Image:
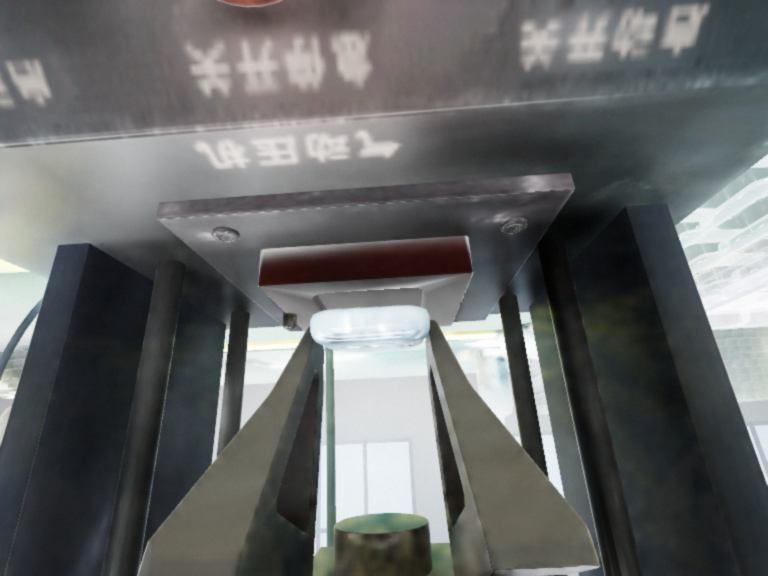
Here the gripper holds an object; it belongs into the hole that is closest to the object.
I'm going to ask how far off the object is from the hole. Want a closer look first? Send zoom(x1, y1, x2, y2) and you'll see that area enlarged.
zoom(140, 90, 490, 440)
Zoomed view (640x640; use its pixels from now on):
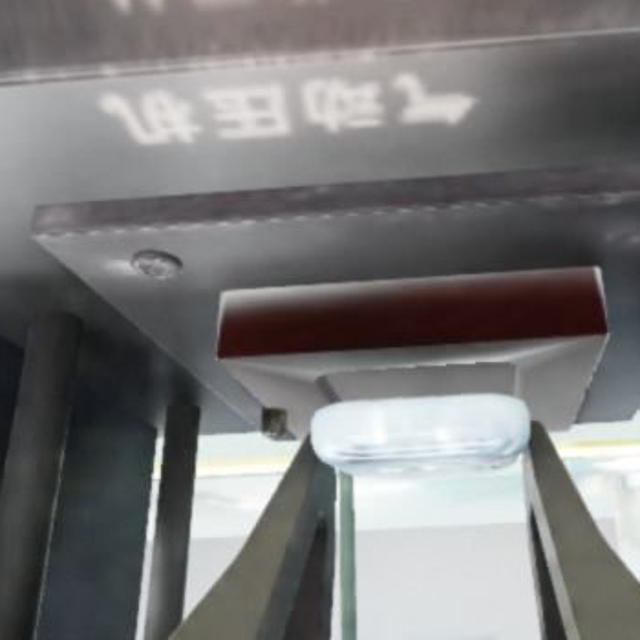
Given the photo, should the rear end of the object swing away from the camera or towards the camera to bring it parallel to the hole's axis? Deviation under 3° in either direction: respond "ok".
towards
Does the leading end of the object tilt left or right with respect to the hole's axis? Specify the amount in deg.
0°
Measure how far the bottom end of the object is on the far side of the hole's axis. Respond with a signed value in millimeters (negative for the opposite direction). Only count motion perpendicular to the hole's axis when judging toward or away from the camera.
-33.6
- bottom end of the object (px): (424, 416)
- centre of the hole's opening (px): (426, 402)
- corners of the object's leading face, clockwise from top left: (302, 401), (530, 389), (514, 427), (347, 436)
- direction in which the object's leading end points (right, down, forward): [-0.05, -0.97, 0.24]
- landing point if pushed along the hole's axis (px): (422, 353)
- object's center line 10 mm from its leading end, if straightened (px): (426, 466)
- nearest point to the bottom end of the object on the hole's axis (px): (427, 455)
